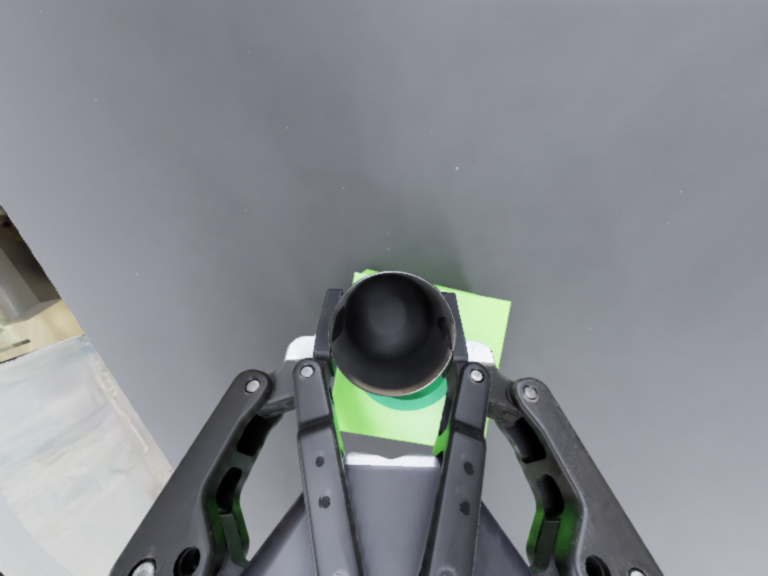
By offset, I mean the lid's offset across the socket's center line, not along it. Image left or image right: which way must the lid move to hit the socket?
Image right

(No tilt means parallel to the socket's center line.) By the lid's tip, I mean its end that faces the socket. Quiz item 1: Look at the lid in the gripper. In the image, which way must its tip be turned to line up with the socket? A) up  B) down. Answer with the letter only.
B

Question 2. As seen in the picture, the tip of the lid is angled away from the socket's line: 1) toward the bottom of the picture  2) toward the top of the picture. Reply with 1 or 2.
2

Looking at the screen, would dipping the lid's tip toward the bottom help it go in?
Yes

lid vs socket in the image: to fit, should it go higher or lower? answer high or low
low

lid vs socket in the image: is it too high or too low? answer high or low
high
